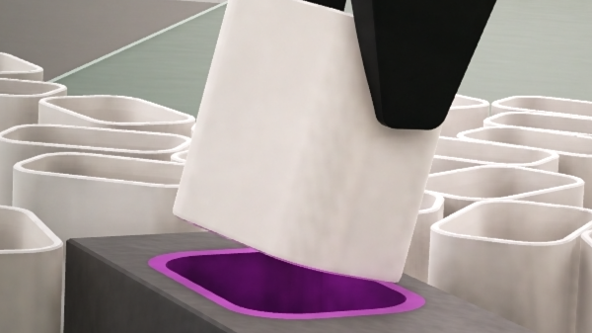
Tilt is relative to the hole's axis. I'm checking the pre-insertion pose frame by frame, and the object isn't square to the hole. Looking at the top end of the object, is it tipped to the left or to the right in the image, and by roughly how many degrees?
To the right, about 12.4°
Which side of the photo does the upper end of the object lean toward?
The right.
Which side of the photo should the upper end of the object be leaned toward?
The left.
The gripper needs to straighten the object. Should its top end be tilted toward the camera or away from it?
toward
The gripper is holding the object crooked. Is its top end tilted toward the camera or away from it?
away
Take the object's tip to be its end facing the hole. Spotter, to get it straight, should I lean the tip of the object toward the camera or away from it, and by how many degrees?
Away from the camera, 5.7°
